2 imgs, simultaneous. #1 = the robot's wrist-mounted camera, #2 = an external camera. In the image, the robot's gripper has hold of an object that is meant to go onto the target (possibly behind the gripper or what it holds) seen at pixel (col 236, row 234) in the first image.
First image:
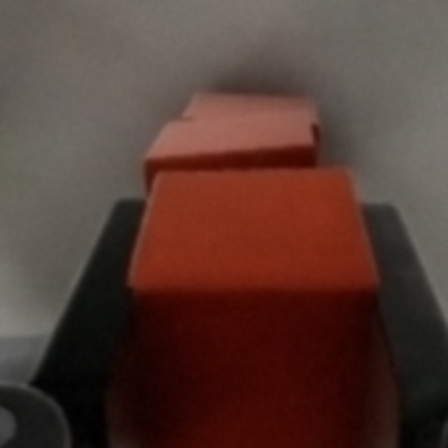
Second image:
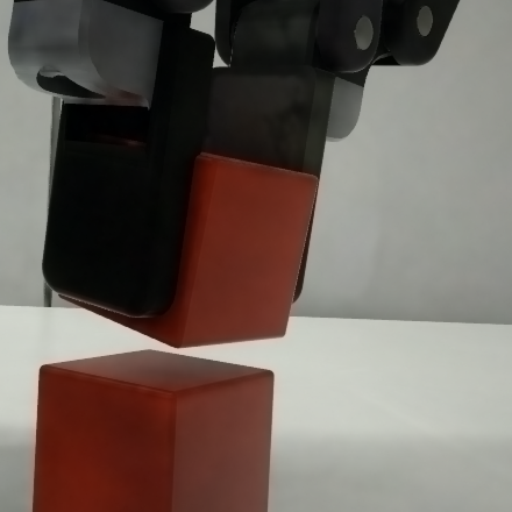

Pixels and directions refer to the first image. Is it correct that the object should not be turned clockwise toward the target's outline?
Yes

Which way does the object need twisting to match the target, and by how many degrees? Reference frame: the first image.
Counterclockwise, 4.0°

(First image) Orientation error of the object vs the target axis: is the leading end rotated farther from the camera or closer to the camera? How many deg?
closer, 10.1°

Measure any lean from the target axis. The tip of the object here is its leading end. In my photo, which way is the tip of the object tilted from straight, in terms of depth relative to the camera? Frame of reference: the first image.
Toward the camera

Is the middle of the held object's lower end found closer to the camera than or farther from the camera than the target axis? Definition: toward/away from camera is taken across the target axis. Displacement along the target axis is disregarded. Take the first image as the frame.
closer

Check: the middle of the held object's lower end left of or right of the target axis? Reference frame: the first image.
right

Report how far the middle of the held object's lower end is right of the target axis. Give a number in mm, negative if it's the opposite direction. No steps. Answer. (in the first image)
2.8

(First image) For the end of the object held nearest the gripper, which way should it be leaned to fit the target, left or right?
left

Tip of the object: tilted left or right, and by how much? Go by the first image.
Left by 2.0°

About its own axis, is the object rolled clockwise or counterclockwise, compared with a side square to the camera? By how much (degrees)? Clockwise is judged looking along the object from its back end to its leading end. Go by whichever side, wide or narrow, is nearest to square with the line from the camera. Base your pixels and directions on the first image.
counterclockwise, 1.9°

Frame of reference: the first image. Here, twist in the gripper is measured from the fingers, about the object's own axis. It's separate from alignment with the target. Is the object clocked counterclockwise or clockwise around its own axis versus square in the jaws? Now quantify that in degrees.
counterclockwise, 2.2°
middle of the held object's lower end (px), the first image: (255,249)
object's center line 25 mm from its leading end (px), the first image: (254,382)
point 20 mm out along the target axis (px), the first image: (229,297)
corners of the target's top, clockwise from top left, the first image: (140,159), (316,143), (329,306), (162,318)
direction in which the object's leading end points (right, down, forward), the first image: [0.03, -0.41, 0.91]
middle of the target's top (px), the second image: (159,367)
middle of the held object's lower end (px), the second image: (172,318)
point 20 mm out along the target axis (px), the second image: (165,233)
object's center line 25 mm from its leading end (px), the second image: (203,157)
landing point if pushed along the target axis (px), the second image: (169,364)
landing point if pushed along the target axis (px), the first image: (256,230)

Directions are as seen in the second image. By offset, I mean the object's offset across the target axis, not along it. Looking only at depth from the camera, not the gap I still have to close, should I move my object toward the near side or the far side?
Toward the near side.

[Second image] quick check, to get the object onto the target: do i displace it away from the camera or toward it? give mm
toward the camera, 2.5 mm
